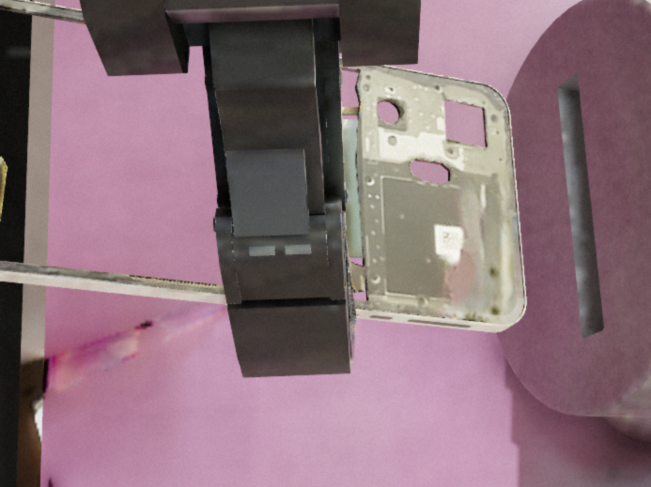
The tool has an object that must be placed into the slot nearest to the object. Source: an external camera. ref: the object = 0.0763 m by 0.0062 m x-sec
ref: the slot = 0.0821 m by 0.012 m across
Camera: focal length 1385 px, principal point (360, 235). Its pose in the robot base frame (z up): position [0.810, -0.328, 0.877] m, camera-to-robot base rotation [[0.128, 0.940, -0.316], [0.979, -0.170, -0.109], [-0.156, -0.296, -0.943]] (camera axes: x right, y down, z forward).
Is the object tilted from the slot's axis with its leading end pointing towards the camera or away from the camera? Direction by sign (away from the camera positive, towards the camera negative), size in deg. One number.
-0.5
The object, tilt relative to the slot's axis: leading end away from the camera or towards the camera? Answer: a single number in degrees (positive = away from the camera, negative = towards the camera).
-0.5
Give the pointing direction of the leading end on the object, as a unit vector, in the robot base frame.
[0.11, 0.84, -0.54]
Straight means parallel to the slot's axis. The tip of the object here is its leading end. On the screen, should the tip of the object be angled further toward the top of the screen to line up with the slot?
Yes
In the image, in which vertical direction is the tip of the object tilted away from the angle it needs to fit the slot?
Down
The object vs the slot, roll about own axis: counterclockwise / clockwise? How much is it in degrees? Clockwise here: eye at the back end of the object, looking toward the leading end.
Counterclockwise, 3.6°
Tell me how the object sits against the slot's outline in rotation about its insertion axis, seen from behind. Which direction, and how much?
Counterclockwise, 3.6 degrees
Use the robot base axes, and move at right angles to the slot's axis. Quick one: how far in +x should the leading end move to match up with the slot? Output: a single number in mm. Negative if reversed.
-6.5
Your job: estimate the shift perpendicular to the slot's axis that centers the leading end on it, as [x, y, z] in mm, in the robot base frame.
[-6.5, -3.1, -5.7]
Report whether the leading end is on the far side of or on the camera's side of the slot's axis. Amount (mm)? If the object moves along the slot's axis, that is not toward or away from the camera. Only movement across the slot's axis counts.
Camera's side, 8.6 mm
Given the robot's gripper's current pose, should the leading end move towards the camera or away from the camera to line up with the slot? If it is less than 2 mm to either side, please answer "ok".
Away
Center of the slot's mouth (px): (579, 203)
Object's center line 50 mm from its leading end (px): (355, 184)
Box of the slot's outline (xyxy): [557, 71, 604, 339]
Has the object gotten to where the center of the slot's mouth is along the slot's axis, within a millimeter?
No
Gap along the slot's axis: 27.3 mm
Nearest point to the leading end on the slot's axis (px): (500, 194)
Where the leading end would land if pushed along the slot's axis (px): (593, 215)
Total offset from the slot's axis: 9.2 mm
